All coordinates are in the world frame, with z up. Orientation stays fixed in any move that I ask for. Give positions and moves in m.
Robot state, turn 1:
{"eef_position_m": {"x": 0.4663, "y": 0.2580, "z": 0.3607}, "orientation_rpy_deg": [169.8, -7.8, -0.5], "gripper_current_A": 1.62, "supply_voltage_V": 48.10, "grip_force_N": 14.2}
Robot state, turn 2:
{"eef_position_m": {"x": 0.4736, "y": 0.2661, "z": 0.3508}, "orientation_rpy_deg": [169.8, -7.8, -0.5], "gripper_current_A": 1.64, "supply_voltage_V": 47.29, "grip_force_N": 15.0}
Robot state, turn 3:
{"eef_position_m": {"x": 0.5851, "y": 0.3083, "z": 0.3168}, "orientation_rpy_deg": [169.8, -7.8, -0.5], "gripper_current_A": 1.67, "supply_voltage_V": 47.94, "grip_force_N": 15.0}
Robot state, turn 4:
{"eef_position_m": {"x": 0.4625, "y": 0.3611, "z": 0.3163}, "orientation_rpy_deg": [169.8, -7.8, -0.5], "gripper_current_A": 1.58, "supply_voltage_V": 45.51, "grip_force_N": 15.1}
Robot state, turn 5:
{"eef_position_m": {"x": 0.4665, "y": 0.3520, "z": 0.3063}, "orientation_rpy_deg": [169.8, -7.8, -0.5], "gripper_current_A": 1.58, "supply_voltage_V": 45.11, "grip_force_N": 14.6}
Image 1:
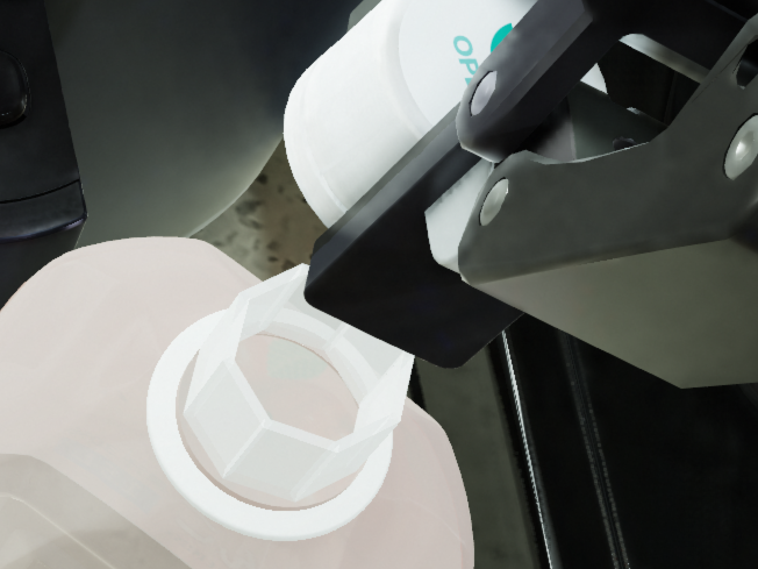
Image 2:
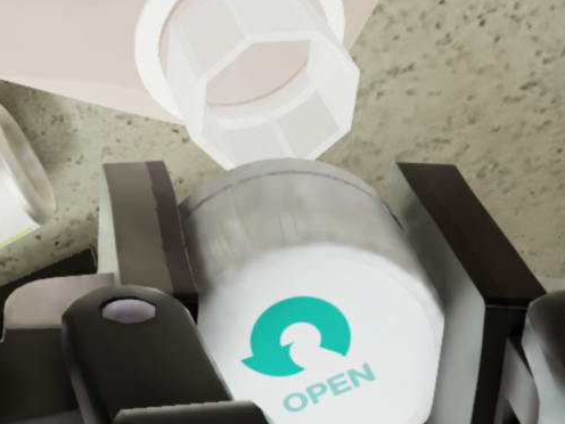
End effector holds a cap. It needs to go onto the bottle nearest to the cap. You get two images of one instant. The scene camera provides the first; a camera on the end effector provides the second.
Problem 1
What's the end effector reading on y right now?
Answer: 0.3520 m

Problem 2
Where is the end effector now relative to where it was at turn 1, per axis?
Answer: {"x": 0.0002, "y": 0.0940, "z": -0.0544}

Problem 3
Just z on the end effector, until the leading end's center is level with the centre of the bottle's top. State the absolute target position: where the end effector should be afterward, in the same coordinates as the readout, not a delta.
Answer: {"x": 0.4665, "y": 0.3520, "z": 0.2722}
